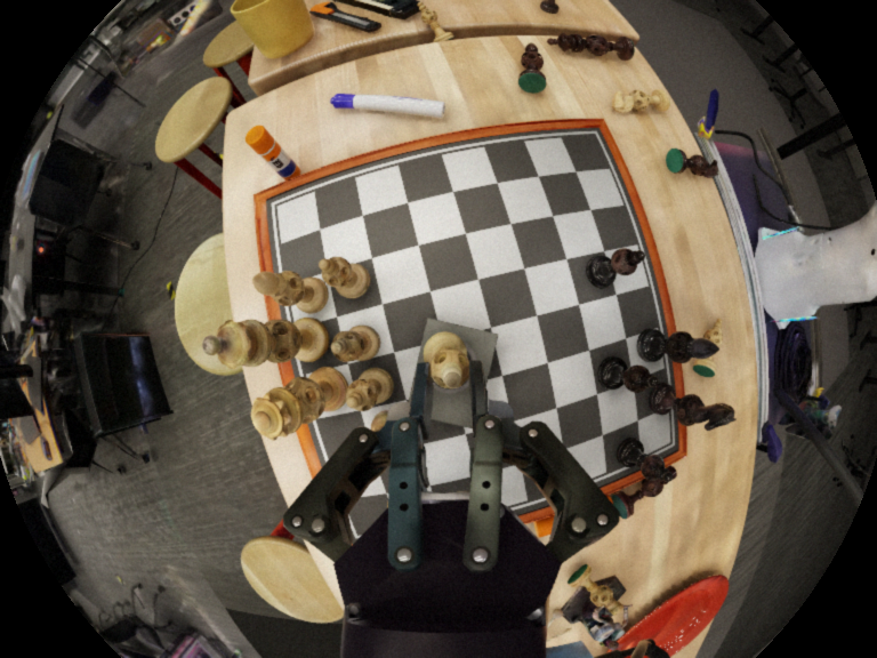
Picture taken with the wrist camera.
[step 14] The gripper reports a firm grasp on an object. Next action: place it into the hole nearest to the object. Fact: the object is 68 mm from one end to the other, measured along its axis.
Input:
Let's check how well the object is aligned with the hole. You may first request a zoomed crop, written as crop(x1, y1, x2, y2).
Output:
crop(370, 280, 490, 400)
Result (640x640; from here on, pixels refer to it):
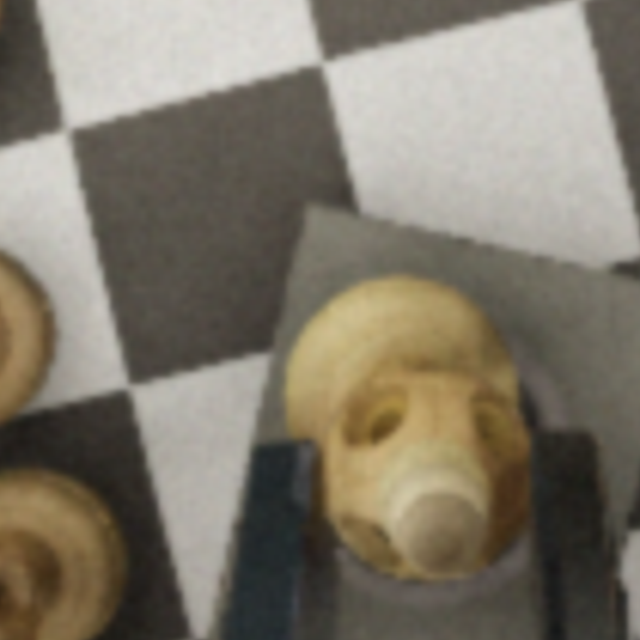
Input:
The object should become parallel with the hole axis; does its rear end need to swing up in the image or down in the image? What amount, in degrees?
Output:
up, 8°
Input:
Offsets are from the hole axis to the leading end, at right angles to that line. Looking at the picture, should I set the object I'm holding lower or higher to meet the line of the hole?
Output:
lower
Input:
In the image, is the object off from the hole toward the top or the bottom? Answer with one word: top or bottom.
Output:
top
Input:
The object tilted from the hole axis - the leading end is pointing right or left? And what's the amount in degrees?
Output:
left, 4°
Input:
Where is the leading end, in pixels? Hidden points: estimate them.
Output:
(398, 390)
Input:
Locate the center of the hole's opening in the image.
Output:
(428, 461)
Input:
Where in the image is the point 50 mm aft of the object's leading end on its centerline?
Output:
(434, 491)
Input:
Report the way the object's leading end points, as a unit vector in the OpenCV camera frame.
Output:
[-0.05, -0.12, 0.99]
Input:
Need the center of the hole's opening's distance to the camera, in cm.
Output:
21.6 cm
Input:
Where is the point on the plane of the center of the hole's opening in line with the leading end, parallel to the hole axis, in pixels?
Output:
(398, 387)
